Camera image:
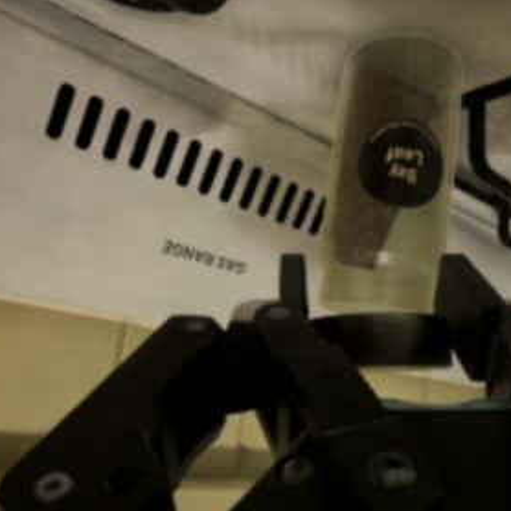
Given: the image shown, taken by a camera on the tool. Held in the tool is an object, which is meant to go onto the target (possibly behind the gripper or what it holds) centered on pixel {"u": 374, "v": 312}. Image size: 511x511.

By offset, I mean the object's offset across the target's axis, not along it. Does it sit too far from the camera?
No.
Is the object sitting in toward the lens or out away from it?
in
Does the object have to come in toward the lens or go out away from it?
out
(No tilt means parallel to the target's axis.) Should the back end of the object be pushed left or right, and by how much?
Left, 9.5°
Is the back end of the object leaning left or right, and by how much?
Right, 9.5°
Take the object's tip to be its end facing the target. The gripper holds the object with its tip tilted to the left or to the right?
The tip is tilted to the left.
